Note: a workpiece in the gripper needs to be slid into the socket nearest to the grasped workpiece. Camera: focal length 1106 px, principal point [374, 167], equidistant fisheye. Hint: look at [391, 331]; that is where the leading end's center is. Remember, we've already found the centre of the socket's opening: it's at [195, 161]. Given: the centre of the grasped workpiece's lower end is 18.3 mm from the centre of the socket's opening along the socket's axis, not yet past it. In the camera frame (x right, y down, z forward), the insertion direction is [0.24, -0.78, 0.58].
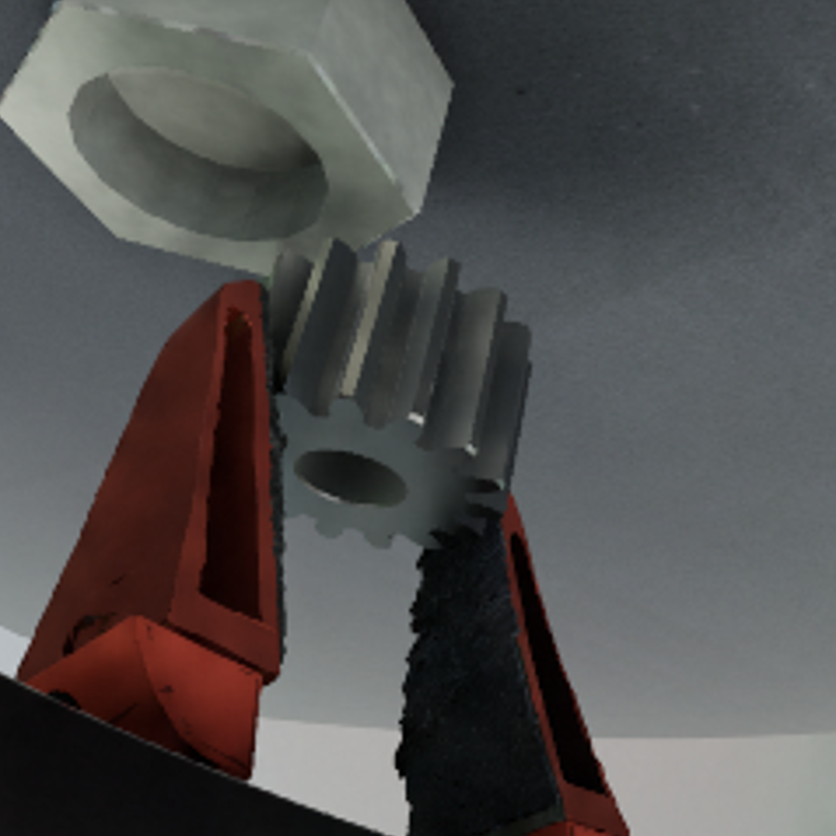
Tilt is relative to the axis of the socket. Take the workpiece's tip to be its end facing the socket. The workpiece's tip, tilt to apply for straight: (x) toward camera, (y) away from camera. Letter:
x

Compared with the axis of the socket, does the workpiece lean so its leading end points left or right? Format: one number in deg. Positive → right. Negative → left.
+1

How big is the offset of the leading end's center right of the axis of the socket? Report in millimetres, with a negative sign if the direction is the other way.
+36

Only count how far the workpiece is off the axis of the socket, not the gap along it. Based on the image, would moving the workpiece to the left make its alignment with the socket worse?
No
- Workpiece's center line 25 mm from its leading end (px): [350, 478]
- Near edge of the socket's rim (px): [210, 78]
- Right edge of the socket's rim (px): [327, 206]
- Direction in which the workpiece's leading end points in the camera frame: [0.23, -0.70, 0.67]
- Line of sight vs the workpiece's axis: 55 degrees
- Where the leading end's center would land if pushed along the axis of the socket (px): [418, 230]
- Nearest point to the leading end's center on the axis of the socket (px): [156, 258]
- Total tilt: 7 degrees
